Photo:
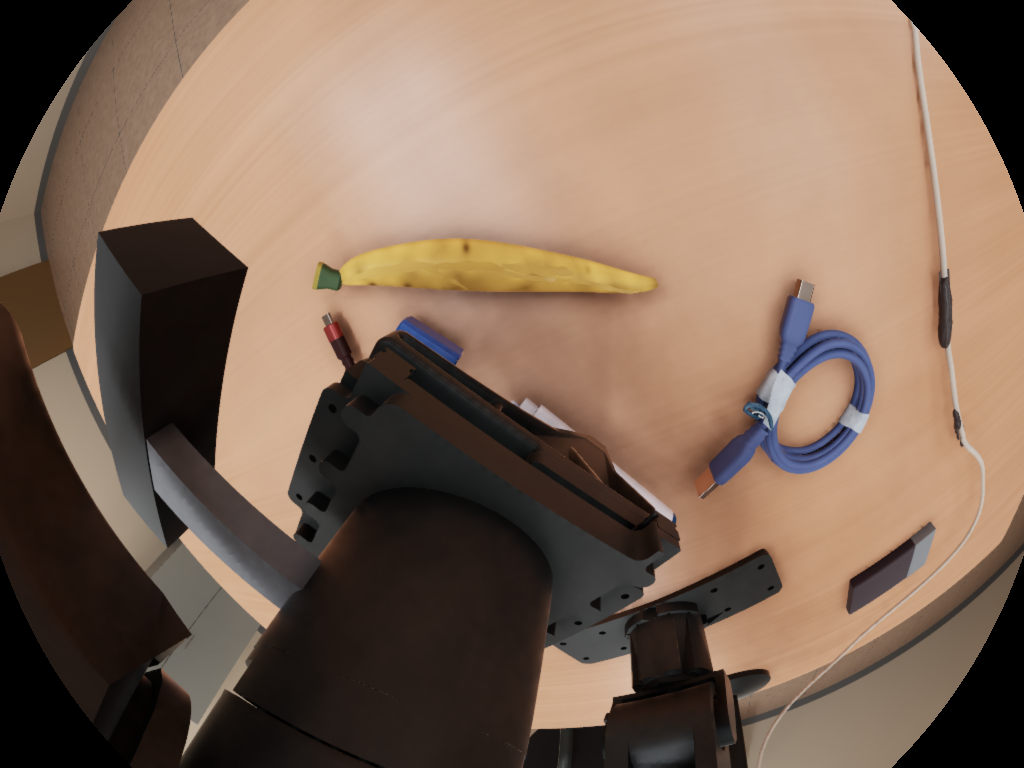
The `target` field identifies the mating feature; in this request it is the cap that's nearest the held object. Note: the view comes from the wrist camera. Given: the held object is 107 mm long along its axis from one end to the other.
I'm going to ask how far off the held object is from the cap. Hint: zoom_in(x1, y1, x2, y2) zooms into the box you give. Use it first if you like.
zoom_in(430, 320, 530, 420)
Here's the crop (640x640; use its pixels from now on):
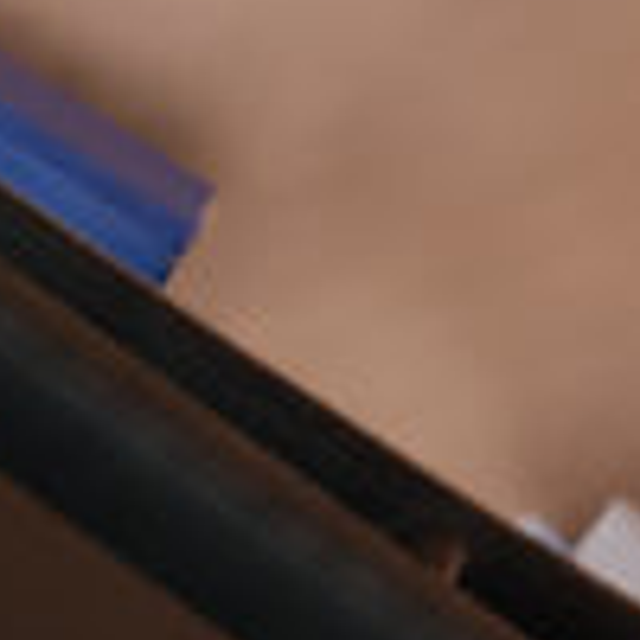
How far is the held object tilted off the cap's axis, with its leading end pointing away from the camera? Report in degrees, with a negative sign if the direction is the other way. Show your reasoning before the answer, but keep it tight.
If it were straight, the held object would be seen about 97° from end-on
It's seen about 89° from end-on
Its tail end leans 97 - 89 = 8° closer to the camera, so its leading end points farther from the camera
Final answer: 8
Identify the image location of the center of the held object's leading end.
(507,523)
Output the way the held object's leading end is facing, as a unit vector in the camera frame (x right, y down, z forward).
[-0.78, -0.63, 0.04]
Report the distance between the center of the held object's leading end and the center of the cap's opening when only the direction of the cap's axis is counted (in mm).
31.9 mm
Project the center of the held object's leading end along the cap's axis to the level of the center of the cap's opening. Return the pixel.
(157,290)
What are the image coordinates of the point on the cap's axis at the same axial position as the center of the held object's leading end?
(511,527)
